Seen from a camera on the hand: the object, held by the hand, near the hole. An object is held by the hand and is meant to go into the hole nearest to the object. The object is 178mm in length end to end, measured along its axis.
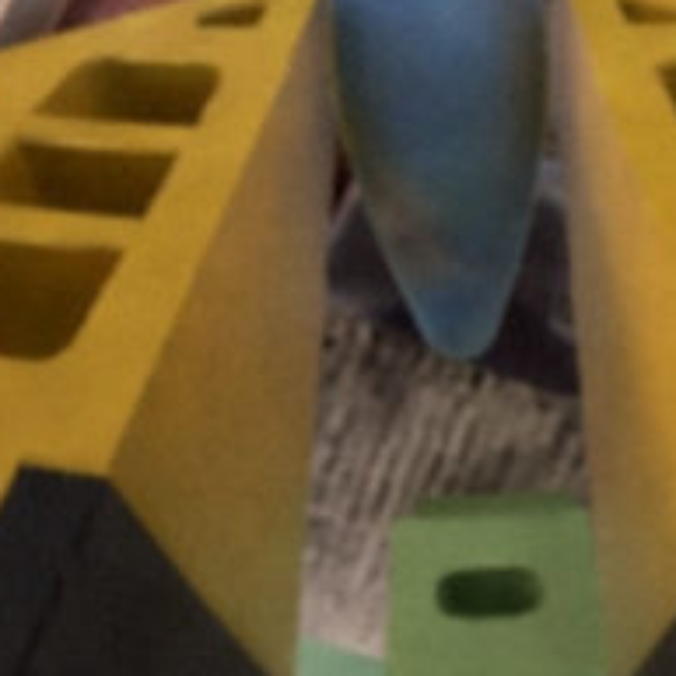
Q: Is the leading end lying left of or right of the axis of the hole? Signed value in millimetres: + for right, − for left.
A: -0.2

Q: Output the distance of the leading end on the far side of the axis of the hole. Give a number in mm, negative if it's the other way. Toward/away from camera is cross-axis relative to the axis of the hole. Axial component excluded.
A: +8.0

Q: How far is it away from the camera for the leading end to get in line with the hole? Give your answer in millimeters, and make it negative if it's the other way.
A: -8.0

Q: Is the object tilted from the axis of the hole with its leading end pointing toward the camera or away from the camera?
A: Away
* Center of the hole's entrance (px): (490, 592)
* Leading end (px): (461, 351)
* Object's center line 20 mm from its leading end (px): (452, 226)
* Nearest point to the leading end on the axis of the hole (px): (469, 403)
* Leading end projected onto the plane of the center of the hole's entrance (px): (483, 545)
